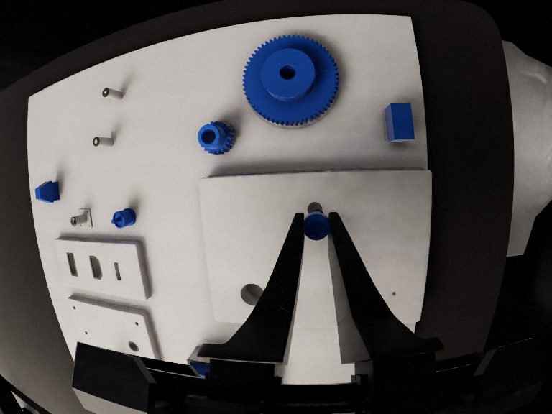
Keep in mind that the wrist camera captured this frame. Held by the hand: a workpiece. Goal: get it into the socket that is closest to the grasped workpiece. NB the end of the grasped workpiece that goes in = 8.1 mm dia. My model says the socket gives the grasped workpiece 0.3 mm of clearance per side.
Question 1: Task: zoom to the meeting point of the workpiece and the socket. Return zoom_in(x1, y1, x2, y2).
zoom_in(270, 150, 370, 250)
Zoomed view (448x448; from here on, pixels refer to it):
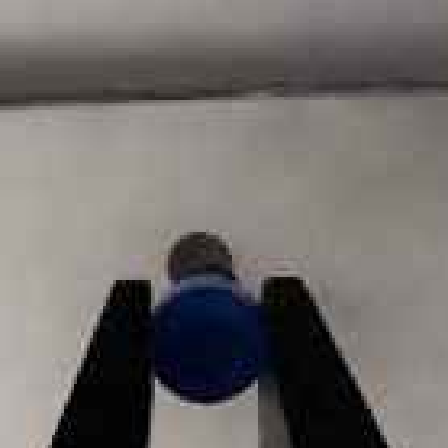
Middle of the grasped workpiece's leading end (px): [211, 296]
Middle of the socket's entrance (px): [200, 265]
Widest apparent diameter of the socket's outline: 66 px
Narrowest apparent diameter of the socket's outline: 64 px
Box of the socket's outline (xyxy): [168, 232, 233, 297]
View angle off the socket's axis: 9°
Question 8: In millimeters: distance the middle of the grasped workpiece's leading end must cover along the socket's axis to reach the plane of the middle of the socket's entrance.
Hard to tell from nearly end-on: about 0 to 16 mm. A look from the side would help.
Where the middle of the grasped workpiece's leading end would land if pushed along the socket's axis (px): [213, 278]
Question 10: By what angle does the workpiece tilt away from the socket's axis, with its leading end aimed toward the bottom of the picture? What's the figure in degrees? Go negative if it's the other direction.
0
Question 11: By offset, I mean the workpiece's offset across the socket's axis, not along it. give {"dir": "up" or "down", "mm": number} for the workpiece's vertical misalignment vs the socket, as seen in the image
{"dir": "down", "mm": 1.9}
